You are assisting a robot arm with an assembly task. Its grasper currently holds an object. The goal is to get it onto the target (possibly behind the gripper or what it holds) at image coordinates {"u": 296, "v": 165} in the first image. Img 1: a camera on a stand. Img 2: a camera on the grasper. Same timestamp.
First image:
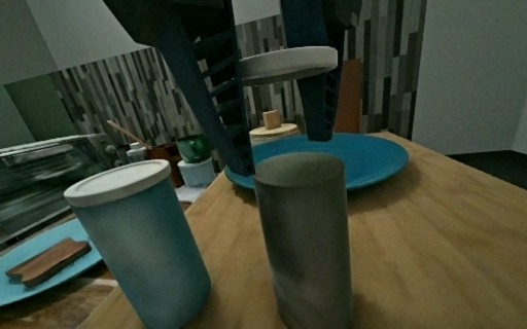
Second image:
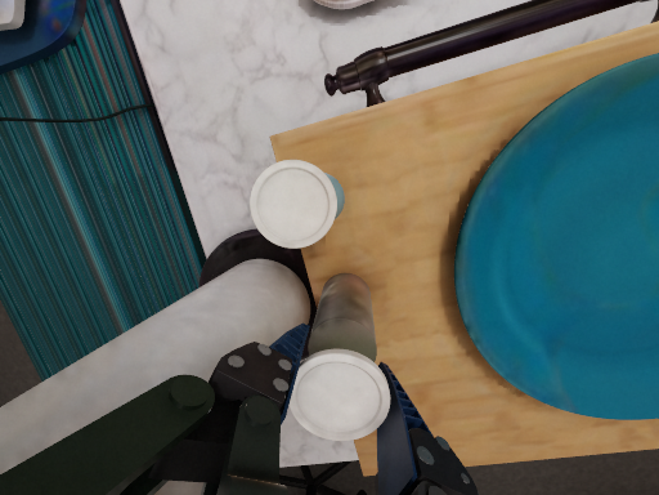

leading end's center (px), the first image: (278, 78)
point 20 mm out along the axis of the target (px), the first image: (291, 118)
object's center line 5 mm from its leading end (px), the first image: (276, 64)
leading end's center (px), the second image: (338, 391)
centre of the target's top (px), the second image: (342, 350)
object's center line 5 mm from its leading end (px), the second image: (338, 400)
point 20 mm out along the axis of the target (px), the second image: (339, 374)
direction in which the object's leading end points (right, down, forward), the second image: [0.09, -0.22, 0.97]
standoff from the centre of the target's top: 35.0 mm
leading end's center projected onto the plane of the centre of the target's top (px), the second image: (343, 344)
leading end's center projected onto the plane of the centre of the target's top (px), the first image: (288, 164)
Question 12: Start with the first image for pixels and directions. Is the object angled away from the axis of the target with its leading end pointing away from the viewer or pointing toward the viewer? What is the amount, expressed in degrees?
0.7° toward
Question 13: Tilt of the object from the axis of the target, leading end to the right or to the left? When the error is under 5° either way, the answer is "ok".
ok
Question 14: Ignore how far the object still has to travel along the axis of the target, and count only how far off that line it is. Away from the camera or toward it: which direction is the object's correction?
Toward the camera.
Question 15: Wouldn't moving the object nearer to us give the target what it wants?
Yes
